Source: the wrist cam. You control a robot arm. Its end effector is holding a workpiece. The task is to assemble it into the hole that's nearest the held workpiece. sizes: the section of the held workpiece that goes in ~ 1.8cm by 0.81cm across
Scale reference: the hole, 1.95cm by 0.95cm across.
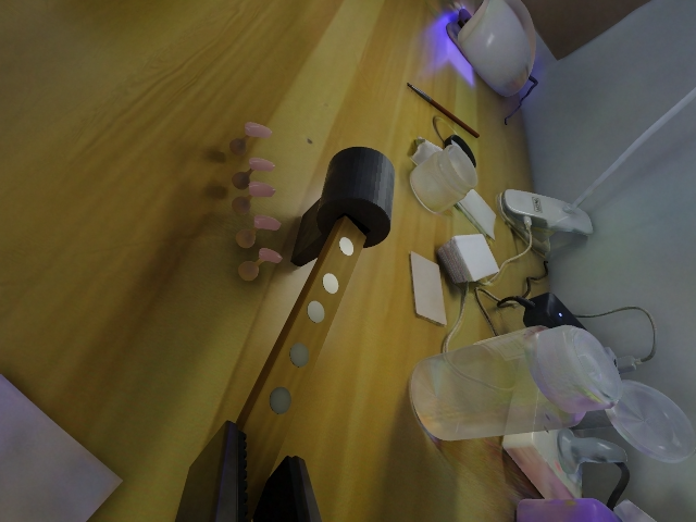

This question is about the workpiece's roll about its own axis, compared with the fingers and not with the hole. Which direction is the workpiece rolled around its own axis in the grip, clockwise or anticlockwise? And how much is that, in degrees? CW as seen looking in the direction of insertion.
clockwise, 7 degrees
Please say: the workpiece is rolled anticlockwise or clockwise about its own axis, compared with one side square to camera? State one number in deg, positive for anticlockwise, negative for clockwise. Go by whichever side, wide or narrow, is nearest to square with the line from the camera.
-29
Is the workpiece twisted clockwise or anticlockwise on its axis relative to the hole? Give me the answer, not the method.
clockwise
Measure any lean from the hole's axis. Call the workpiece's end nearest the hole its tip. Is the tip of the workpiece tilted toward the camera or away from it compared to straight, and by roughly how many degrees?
Away from the camera, 4°
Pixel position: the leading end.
(351, 228)
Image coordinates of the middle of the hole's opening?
(352, 225)
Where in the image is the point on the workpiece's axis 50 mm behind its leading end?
(319, 299)
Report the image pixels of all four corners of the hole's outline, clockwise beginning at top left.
(333, 220), (345, 211), (371, 230), (360, 237)
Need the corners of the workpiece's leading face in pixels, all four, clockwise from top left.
(336, 219), (346, 214), (367, 237), (357, 241)
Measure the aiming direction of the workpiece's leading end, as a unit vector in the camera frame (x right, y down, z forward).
[0.30, -0.71, 0.64]
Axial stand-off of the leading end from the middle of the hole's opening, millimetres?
2.3 mm
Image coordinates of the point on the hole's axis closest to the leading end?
(352, 228)
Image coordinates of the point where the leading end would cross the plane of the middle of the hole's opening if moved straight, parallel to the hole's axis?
(352, 225)
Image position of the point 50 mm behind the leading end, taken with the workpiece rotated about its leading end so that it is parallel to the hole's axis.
(338, 308)
